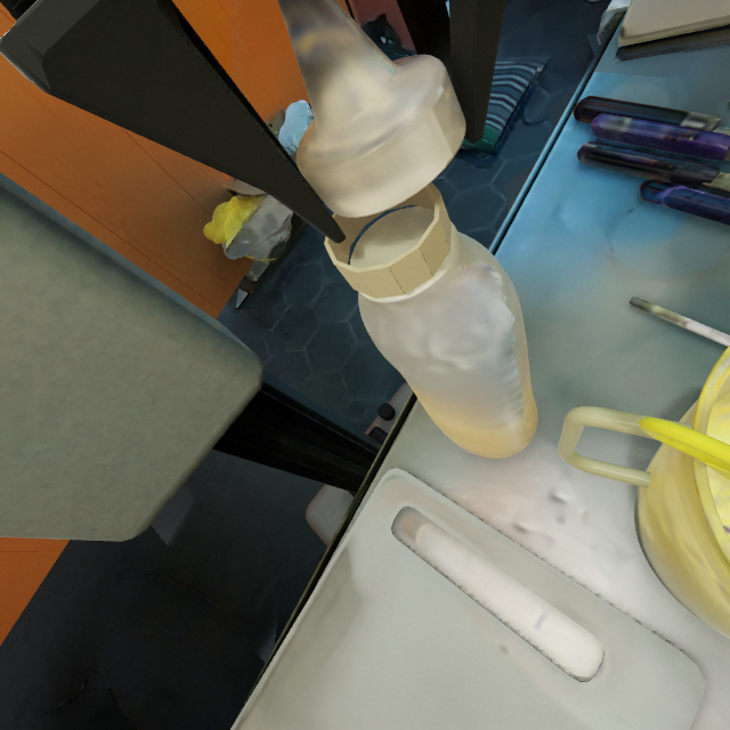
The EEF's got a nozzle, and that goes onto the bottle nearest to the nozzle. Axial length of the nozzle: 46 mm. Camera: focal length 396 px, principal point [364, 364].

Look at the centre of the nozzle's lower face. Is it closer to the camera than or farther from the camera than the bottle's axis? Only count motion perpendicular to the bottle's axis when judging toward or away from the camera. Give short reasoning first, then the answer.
Bottom at [392, 165], bottle at [379, 219]
Gap along the axis ≈ 10.9 mm
Pushed straight on, it lands at [405, 193]
Its miss has a component of 9.0 px farther from the camera
Scale that way ≈ 2.16 px/mm
Offset = 9.0 / 2.16 = 4.2 mm
=> farther

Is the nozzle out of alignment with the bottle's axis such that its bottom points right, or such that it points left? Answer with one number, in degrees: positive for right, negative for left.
1

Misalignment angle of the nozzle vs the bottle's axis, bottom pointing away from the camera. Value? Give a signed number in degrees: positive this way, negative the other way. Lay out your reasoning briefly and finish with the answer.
Bottom at [392, 165]
30 mm back along its center line: [339, 51]
If it were straight, that would be at [345, 56]
The difference has a component of 10.2 px farther from the camera
At about 2.01 px/mm, that's 10.2 / 2.01 = 5.1 mm
Its upper end leans asin(5.1 / 30) = 10° that way, so its bottom points closer to the camera
=> -10
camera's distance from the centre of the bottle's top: 13.1 cm
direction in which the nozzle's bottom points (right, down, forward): [0.47, 0.52, 0.71]
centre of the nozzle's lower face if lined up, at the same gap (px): [364, 192]
